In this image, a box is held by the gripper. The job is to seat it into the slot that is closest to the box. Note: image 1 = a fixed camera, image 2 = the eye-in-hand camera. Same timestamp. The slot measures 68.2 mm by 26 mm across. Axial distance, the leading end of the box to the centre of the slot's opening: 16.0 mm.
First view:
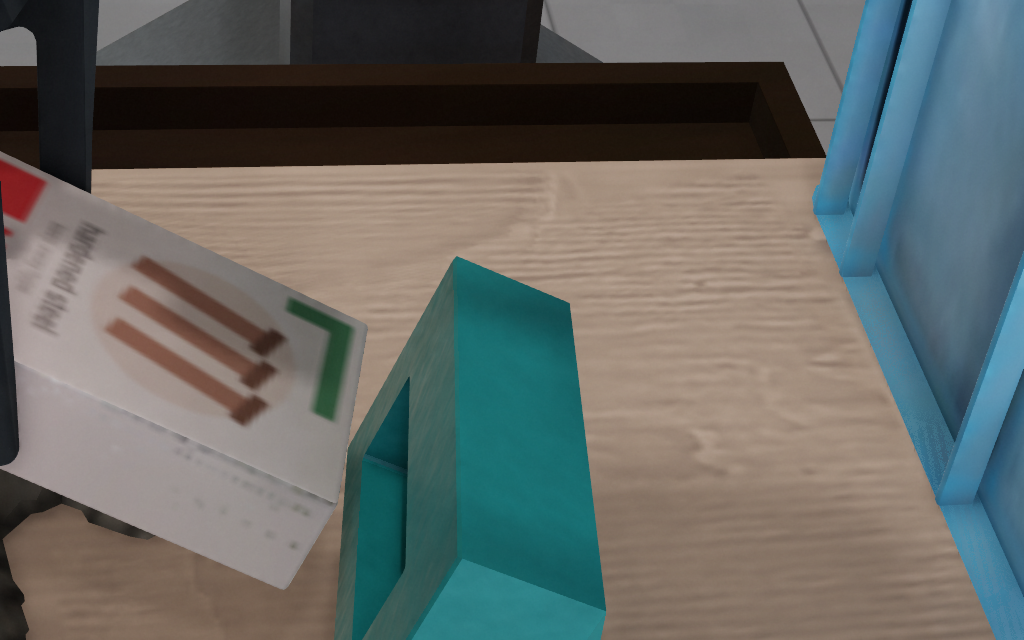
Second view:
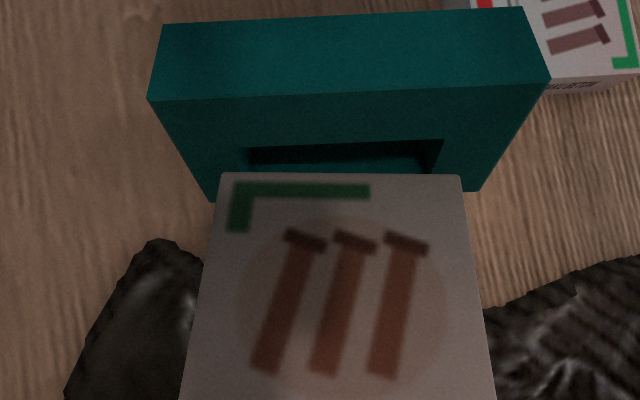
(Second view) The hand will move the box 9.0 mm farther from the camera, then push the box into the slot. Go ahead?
Not yet. Swing the box's tail end 3.3° right, pivoting on its leading end. Then make that move, and slide it straight in.
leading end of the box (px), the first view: (330, 450)
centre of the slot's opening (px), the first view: (382, 508)
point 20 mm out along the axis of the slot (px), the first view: (295, 476)
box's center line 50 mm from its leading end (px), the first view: (108, 354)
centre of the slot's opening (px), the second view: (337, 165)
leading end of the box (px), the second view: (338, 193)
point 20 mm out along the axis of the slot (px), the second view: (340, 217)
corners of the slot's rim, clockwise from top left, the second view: (230, 148), (445, 138), (428, 180), (247, 188)
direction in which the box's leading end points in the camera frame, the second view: [0.03, -0.87, 0.48]
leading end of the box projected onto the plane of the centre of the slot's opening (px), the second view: (335, 150)
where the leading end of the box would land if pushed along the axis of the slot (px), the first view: (399, 476)
